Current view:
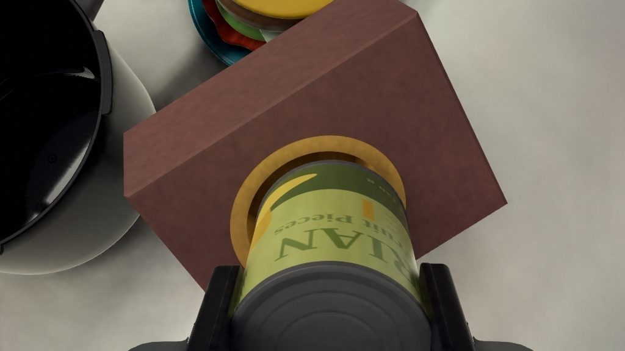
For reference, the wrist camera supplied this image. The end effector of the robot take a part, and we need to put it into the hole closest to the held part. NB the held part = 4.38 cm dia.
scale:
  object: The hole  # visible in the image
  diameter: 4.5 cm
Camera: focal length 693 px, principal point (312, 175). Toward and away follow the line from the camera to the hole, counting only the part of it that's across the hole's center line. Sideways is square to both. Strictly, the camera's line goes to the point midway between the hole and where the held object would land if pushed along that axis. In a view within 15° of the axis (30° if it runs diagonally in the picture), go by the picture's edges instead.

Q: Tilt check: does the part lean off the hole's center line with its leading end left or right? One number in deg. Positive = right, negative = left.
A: 12
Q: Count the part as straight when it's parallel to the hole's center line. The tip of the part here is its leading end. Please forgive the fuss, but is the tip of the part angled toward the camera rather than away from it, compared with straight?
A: No
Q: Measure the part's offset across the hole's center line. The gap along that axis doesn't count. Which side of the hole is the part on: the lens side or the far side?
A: the lens side
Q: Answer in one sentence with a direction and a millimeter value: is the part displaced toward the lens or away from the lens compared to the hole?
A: It is displaced 2 mm toward the lens.
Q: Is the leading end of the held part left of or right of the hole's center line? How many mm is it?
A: 1 mm right
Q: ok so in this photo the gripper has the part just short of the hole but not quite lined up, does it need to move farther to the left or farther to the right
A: farther to the left
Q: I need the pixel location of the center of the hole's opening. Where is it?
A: (320, 219)
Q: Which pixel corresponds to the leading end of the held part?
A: (331, 231)
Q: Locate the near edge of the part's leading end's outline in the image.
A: (300, 165)
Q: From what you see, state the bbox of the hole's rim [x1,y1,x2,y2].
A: [246, 151, 390, 282]
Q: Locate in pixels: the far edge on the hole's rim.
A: (348, 272)
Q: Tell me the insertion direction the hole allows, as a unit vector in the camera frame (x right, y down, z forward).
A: [-0.24, -0.42, 0.87]
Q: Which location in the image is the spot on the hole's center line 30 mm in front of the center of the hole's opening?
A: (348, 273)
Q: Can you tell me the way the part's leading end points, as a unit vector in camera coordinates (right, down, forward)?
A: [0.03, -0.36, 0.93]
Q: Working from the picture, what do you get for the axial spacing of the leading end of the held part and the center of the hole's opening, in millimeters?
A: 11
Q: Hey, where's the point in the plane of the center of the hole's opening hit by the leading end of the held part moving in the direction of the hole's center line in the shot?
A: (321, 212)
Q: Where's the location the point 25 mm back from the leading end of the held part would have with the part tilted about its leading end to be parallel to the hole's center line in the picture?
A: (357, 279)
